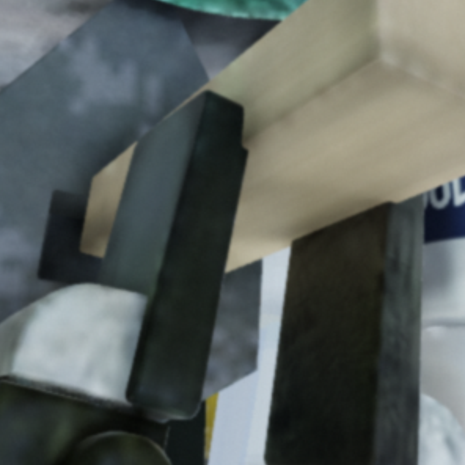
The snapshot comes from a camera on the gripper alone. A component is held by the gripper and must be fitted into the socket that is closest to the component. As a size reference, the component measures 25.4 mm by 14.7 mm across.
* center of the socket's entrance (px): (116,245)
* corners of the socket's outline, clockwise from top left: (52,188), (185,217), (177,301), (36,278)
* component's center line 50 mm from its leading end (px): (312,133)
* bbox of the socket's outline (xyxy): [36, 188, 185, 301]
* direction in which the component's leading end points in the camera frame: [-0.51, 0.41, 0.76]
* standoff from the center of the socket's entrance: 1 mm
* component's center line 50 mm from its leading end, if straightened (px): (290,157)
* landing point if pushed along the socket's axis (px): (144,232)

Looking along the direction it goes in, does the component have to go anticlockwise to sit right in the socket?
Yes

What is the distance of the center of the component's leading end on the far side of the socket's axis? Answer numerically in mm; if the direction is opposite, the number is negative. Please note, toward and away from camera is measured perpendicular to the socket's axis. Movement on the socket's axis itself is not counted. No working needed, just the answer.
6

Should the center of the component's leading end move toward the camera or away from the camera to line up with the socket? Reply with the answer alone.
toward

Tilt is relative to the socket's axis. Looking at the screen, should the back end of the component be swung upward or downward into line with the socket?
downward

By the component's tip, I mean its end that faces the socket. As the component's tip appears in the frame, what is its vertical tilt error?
Tip tilted down

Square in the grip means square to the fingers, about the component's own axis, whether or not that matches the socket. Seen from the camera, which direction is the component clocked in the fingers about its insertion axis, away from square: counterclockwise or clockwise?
counterclockwise

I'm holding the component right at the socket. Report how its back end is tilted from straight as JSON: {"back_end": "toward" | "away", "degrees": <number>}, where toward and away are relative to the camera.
{"back_end": "away", "degrees": 6}
